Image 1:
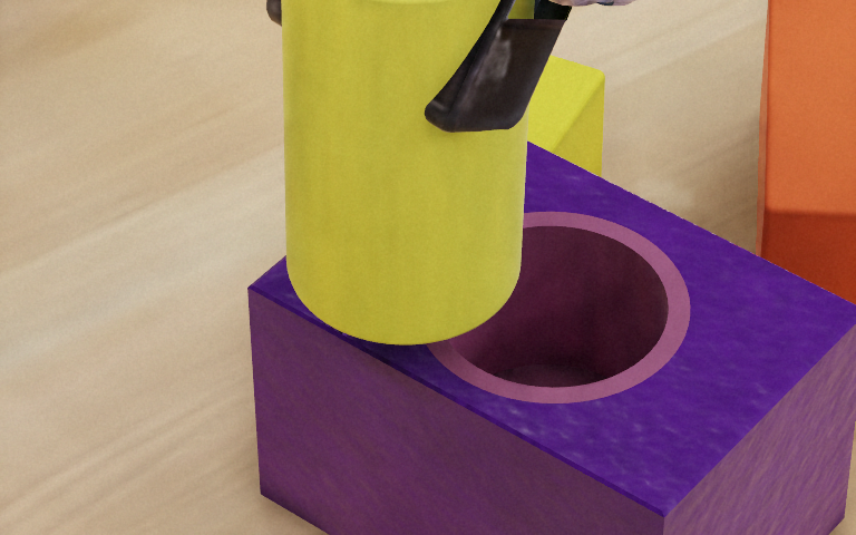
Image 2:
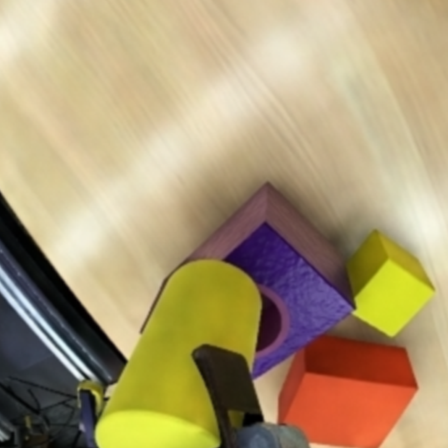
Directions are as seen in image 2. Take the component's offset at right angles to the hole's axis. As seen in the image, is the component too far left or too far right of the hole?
Too far left
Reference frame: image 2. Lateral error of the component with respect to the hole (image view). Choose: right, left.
Left
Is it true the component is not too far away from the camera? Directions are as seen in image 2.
Yes
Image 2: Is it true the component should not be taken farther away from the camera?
No
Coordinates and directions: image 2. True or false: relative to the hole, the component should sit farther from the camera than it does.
True
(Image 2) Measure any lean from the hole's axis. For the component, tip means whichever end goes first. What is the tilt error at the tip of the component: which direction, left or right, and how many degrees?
Right, 2°
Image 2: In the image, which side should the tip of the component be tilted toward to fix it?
Left
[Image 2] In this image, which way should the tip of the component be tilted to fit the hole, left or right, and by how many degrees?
Left, 2 degrees
